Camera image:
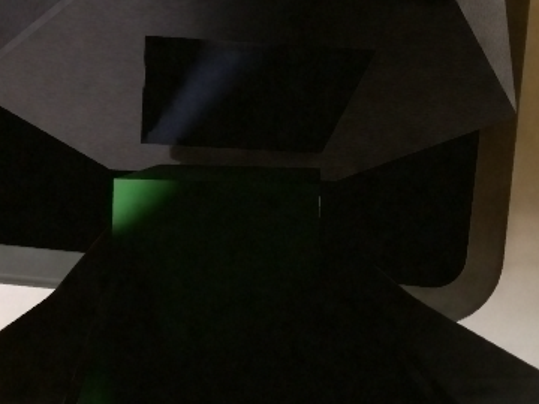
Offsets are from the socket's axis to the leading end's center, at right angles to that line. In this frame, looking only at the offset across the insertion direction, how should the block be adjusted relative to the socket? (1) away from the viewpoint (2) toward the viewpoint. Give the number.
2
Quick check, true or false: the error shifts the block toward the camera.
False
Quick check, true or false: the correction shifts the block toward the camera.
True
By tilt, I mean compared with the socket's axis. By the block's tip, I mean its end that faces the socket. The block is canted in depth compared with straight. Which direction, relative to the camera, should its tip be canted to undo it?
Away from the camera
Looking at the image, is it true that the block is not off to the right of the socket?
Yes
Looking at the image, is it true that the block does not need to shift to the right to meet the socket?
No
